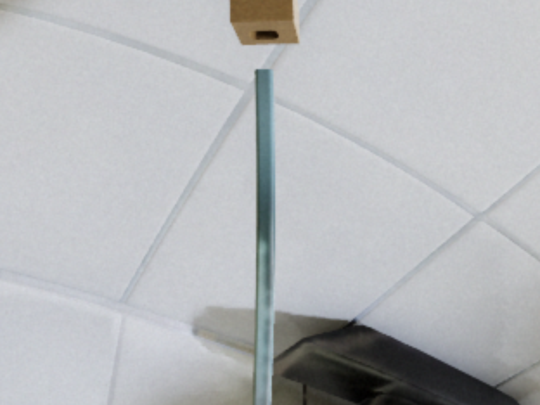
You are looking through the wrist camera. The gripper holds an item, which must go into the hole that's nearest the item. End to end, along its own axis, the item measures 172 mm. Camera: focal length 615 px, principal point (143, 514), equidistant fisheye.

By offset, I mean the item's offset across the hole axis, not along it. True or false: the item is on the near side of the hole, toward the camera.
False
